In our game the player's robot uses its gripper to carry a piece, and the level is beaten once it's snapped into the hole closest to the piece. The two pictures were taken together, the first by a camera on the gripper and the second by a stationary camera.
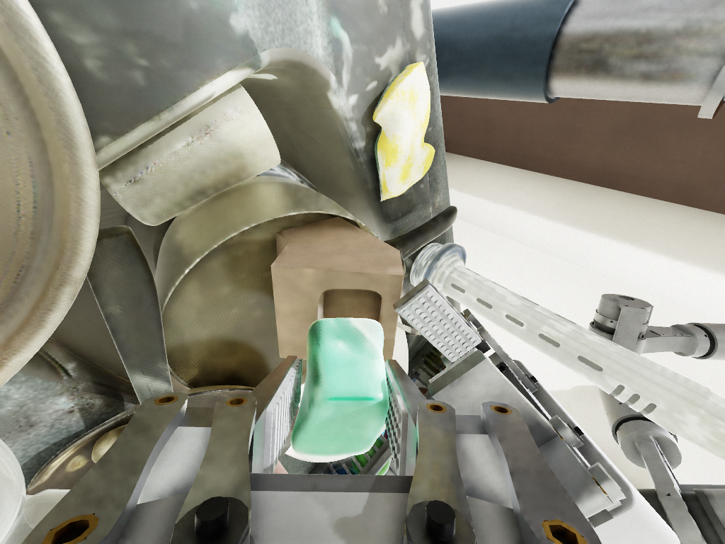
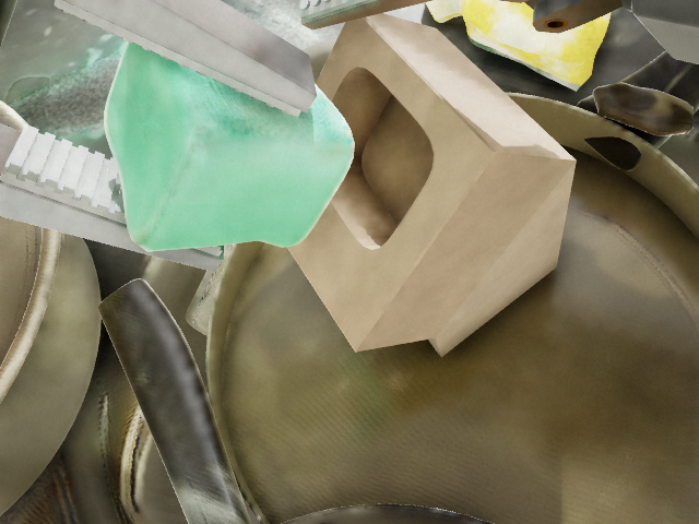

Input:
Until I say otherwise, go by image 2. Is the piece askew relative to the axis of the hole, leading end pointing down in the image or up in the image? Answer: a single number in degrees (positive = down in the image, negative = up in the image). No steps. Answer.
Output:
1
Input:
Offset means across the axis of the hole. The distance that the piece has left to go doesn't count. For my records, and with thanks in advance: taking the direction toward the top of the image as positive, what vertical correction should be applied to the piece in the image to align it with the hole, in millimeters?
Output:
-0.9 mm
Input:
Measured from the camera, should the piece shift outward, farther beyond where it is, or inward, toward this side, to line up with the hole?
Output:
Inward
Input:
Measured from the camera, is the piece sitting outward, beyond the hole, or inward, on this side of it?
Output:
Outward
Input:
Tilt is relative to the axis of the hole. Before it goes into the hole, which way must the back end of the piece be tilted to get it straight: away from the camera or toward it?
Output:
The back end must be tilted 5° away from the camera.
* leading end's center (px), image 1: [344, 351]
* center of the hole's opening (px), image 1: [349, 321]
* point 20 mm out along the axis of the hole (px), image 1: [346, 342]
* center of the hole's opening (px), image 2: [364, 158]
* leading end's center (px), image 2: [282, 148]
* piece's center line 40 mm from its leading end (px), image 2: [150, 134]
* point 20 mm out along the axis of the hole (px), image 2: [312, 153]
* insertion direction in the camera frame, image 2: [0.74, -0.04, 0.67]
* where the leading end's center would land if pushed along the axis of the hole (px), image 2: [361, 154]
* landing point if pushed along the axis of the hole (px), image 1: [349, 318]
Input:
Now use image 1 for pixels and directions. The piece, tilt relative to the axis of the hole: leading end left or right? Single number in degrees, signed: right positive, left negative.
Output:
-4
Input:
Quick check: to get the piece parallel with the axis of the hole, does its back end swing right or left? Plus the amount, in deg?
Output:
left, 4°
